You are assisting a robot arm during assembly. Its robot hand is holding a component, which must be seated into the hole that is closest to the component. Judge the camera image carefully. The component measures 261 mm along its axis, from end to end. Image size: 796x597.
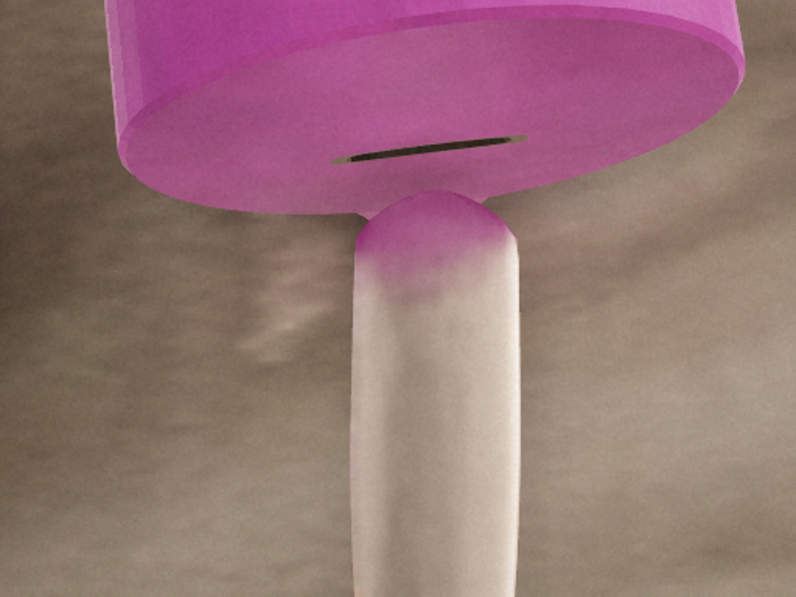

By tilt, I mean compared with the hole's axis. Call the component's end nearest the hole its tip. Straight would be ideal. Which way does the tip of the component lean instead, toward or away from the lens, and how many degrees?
Away from the lens, 11°
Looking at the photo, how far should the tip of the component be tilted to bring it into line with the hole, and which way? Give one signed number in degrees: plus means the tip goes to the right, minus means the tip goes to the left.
-6°
